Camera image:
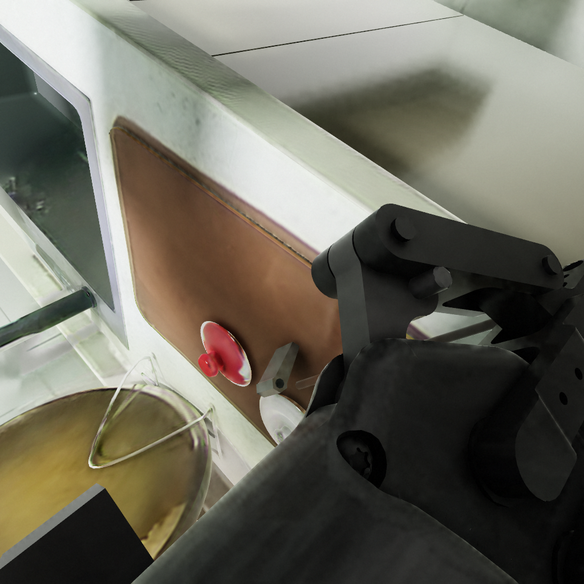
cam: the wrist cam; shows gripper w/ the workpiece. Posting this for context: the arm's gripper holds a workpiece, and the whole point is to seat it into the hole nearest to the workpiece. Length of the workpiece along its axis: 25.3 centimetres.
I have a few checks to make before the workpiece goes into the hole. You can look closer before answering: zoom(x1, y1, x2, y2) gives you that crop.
zoom(250, 340, 350, 440)
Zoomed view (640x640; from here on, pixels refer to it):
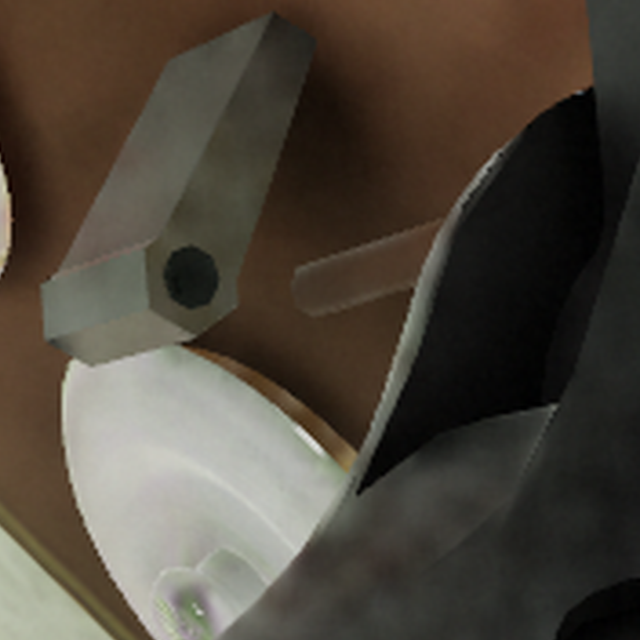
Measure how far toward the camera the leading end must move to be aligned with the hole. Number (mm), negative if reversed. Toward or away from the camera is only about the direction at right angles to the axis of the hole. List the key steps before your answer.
Leading end at [305, 292], hole at [191, 277]
Gap along the axis ≈ 16.8 mm
Pushed straight in, it lands at [238, 311]
Its miss has a component of 35.6 px away from the camera
Scale that way ≈ 7.13 px/mm
Offset = 35.6 / 7.13 = 5.0 mm
Answer: 5.0
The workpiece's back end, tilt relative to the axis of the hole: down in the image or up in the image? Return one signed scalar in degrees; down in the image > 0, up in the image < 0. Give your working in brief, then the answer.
Leading end at [305, 292]
20 mm back along its center line: [392, 264]
If it were straight, that would be at [394, 266]
The difference has a component of 2.4 px up in the image
At about 9.13 px/mm, that's 2.4 / 9.13 = 0.3 mm
Its back end leans asin(0.3 / 20) = 1° that way, so its leading end points down in the image
Answer: -1
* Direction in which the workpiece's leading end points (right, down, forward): [-0.48, 0.34, 0.81]
